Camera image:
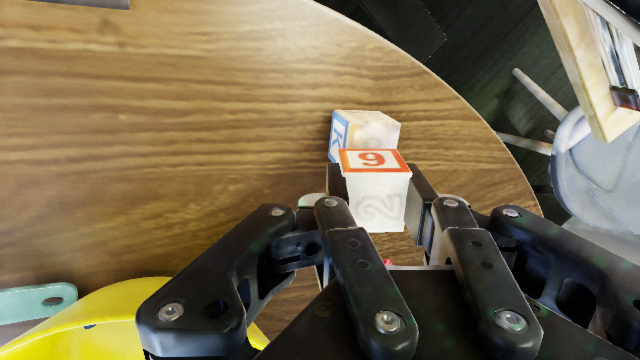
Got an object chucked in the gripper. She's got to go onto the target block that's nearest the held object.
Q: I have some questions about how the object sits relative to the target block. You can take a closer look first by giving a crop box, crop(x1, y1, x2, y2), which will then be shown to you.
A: crop(280, 90, 450, 260)
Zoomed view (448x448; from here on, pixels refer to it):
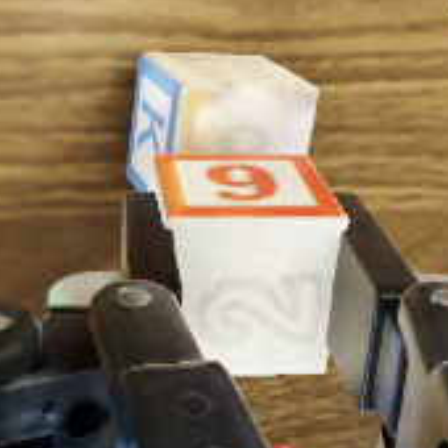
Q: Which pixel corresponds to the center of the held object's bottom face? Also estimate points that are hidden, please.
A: [222, 226]
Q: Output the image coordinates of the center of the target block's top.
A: [241, 157]
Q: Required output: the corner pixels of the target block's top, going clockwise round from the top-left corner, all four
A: [179, 83], [321, 87], [297, 224], [162, 226]
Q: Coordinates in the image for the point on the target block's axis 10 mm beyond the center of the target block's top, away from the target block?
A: [260, 175]
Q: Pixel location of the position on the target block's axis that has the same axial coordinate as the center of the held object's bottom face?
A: [253, 169]
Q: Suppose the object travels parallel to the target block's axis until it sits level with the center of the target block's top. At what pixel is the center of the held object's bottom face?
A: [211, 213]
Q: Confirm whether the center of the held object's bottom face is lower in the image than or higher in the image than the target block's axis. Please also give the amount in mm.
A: Lower, 11.2 mm
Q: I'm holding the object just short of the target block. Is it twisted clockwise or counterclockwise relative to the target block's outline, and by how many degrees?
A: Counterclockwise, 4 degrees.
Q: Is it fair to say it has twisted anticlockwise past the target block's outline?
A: Yes
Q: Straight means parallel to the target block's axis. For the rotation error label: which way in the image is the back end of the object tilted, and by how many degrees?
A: Left, 11°
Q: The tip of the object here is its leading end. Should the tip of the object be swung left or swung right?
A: It should be swung left.
